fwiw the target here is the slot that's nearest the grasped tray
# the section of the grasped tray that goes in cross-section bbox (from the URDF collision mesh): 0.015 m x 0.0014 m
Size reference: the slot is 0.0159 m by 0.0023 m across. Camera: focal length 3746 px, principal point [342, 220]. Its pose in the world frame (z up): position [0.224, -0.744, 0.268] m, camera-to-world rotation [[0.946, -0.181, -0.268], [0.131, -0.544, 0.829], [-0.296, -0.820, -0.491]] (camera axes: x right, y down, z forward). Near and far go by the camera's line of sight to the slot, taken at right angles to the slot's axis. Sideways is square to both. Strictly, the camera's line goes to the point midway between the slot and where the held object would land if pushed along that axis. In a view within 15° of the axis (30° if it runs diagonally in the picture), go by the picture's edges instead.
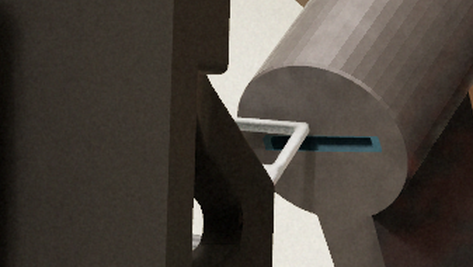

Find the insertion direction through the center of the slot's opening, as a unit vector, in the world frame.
[0.27, 0.96, 0.00]
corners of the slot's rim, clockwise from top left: [269, 136], [370, 137], [374, 151], [273, 149]
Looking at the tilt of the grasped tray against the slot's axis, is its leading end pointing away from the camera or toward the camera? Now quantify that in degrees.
toward, 1 deg
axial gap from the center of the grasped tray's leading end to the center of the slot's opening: 2.1 mm
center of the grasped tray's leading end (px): [262, 121]
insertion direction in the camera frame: [0.38, -0.57, 0.73]
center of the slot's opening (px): [321, 143]
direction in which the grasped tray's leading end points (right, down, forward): [0.37, -0.60, 0.71]
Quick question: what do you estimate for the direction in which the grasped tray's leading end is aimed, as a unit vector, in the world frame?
[0.27, 0.96, 0.03]
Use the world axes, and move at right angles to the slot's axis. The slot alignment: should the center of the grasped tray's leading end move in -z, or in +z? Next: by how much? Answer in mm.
-z, 5.4 mm
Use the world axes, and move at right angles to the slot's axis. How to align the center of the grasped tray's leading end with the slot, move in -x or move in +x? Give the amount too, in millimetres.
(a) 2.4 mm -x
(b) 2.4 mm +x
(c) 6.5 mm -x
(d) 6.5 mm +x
d
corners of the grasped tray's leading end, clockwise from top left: [214, 114], [308, 122], [310, 129], [216, 121]
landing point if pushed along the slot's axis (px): [268, 113]
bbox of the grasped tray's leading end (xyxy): [214, 114, 310, 129]
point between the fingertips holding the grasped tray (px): [195, 229]
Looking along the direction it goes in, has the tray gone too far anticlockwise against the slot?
No
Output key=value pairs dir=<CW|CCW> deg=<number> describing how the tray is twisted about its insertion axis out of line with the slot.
dir=CW deg=5
